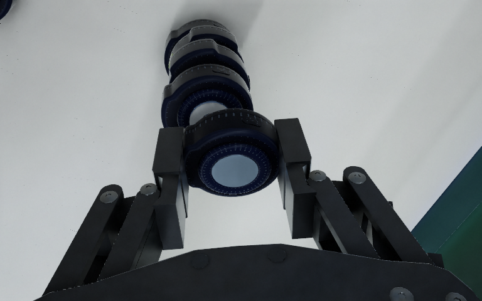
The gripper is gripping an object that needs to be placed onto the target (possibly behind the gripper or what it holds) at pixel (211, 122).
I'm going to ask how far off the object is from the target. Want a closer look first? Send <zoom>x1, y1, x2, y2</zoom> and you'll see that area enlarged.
<zoom>170, 60, 320, 210</zoom>
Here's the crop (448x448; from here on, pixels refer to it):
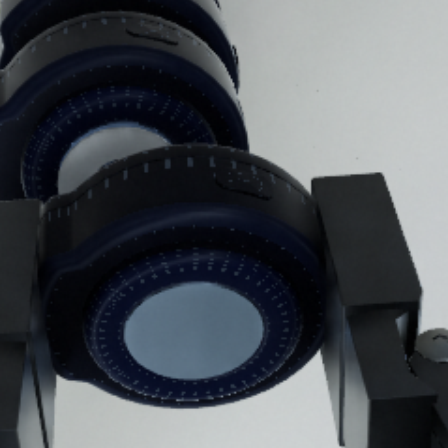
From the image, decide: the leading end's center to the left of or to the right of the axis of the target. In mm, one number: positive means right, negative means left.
+5.0
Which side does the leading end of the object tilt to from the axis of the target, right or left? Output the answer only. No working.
Right
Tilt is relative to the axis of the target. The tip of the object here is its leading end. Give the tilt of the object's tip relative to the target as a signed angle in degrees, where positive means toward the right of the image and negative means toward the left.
+3°
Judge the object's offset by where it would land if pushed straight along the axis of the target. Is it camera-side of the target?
No.
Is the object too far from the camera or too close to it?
Too far from the camera, by 2.6 mm.
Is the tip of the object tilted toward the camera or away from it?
toward
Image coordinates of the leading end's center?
x=178, y=249
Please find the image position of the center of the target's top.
x=122, y=185
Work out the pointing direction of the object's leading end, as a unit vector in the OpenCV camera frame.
[-0.07, -0.70, 0.71]
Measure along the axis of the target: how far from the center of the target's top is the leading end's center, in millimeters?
10.0 mm
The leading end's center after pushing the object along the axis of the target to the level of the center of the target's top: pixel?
x=170, y=198
